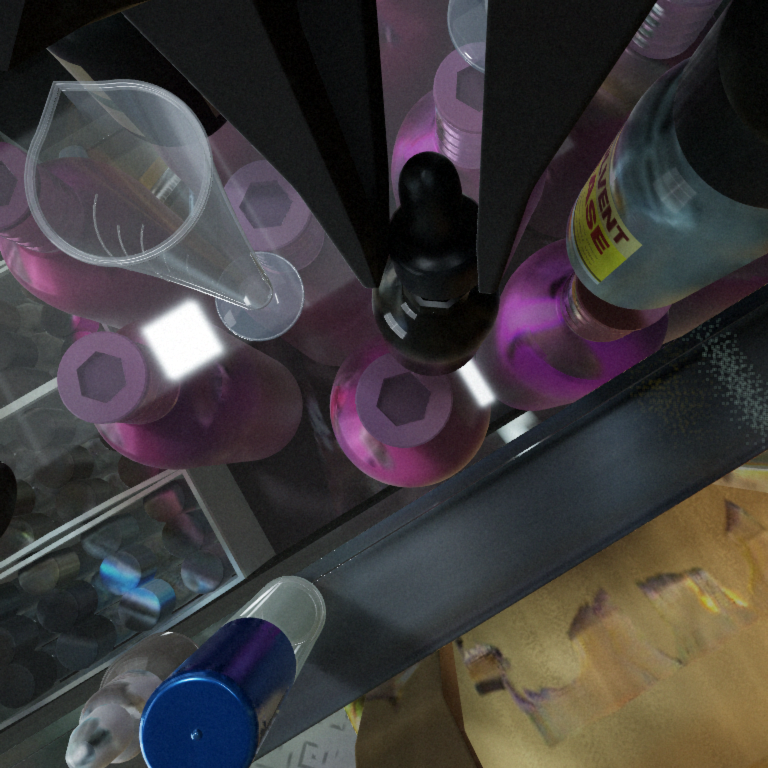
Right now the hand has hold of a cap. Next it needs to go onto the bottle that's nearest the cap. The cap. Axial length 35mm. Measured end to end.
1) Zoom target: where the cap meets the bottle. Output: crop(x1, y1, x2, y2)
crop(300, 140, 500, 340)
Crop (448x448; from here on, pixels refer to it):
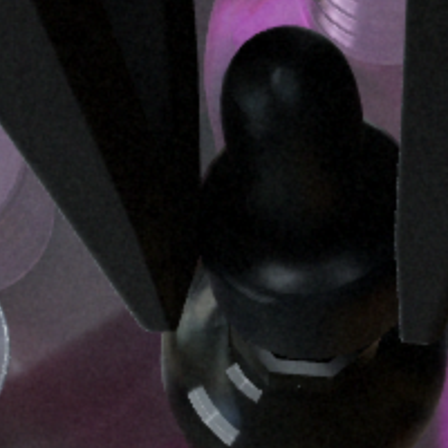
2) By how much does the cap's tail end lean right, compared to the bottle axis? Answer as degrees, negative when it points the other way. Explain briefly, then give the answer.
Bottom at [316, 264]
30 mm back along its center line: [287, 96]
If it were straight, that would be at [326, 165]
The difference has a component of 38.0 px left
At about 12.16 px/mm, that's 38.0 / 12.16 = 3.1 mm
Its tail end leans asin(3.1 / 30) = 6° that way, so its bottom points right
So: -6
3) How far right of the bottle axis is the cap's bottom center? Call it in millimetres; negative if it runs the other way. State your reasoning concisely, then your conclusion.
Bottom at [316, 264], bottle at [308, 300]
Gap along the axis ≈ 6.3 mm
Pushed straight on, it lands at [314, 280]
Its miss has a component of 6.6 px right
Scale that way ≈ 9.45 px/mm
Offset = 6.6 / 9.45 = 0.7 mm
So: +0.7
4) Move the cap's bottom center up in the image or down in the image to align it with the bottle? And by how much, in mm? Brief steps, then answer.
Bottom at [316, 264], bottle at [308, 300]
Gap along the axis ≈ 6.3 mm
Pushed straight on, it lands at [314, 280]
Its miss has a component of 20.1 px up in the image
Scale that way ≈ 9.26 px/mm
Offset = 20.1 / 9.26 = 2.2 mm
So: 2.2 mm down
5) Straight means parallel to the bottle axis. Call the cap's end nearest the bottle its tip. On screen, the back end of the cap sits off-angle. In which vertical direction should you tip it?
Down
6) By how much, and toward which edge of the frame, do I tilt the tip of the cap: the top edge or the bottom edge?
12° toward the top edge
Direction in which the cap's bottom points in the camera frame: [0.16, 0.28, 0.95]
